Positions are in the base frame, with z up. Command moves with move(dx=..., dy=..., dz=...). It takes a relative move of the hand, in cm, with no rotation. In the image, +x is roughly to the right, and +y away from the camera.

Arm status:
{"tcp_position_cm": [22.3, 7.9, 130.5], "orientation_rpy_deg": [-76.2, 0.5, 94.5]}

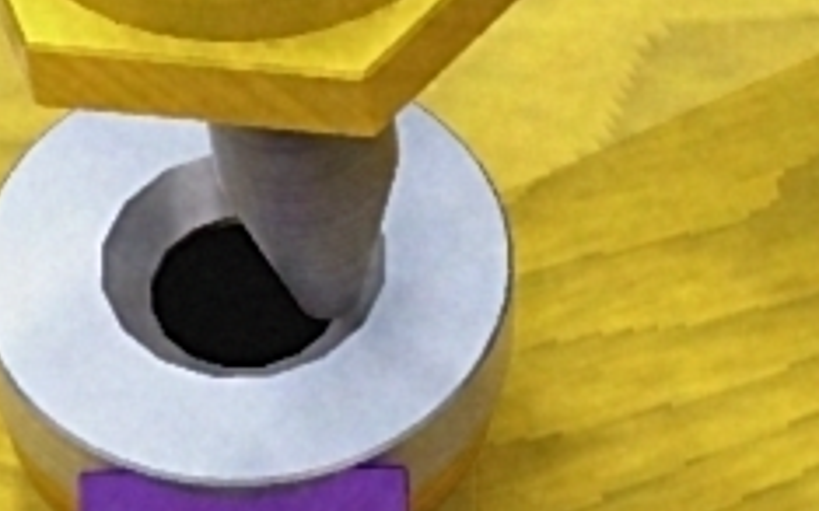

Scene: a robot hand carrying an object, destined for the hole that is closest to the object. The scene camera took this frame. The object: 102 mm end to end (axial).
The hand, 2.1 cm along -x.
move(dx=-2.1, dy=0.0, dz=0.0)
